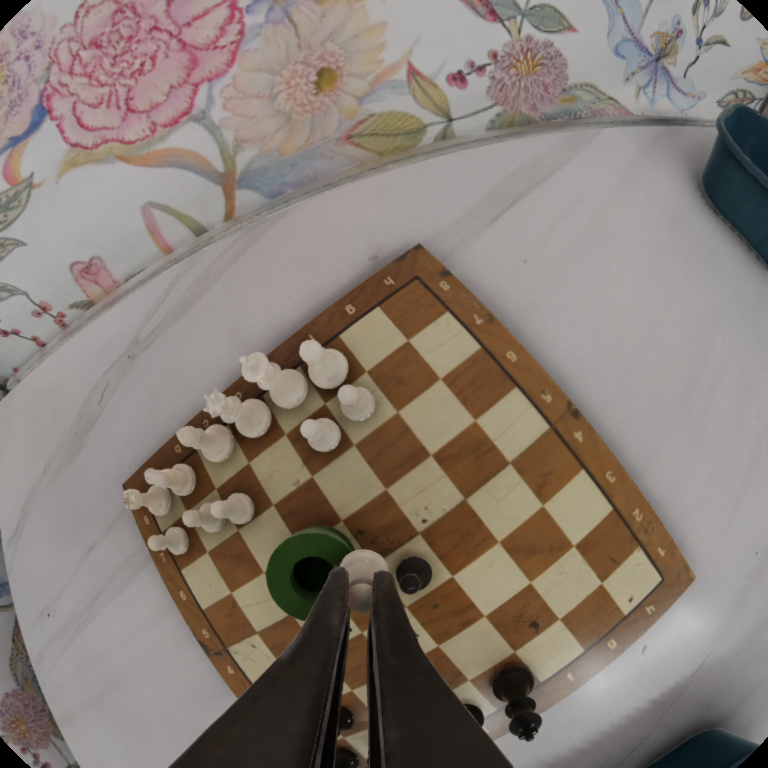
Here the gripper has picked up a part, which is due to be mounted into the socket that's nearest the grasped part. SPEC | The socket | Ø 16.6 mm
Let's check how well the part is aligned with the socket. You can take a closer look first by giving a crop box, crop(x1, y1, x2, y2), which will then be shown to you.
crop(210, 460, 460, 710)
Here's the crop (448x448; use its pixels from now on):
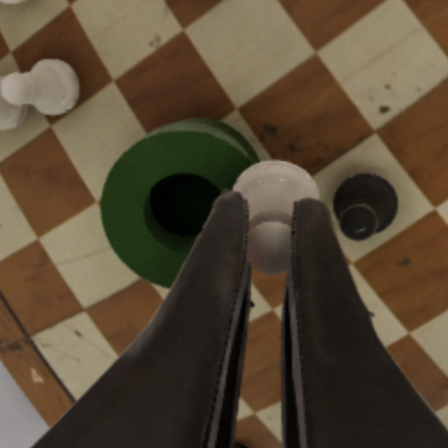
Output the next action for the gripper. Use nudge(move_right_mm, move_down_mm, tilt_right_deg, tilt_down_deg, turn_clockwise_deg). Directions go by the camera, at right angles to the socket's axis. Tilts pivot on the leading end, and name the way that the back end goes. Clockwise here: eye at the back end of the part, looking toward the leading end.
nudge(-16.4, 5.3, 7, -13, 0)
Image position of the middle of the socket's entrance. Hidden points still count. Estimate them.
x=185, y=213
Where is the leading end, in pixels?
x=275, y=199
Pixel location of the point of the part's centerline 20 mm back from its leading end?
x=272, y=249
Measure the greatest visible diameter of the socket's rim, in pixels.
85 px
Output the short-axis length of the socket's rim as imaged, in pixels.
78 px
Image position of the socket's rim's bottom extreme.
x=185, y=252
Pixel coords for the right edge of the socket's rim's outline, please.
x=228, y=214
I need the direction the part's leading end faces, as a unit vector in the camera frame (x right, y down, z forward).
[-0.03, 0.11, 0.99]
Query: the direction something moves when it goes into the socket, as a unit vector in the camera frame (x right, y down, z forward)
[-0.16, 0.34, 0.93]
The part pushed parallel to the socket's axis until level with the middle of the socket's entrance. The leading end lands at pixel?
x=269, y=189
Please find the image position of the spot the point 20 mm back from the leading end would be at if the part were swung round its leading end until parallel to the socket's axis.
x=289, y=220
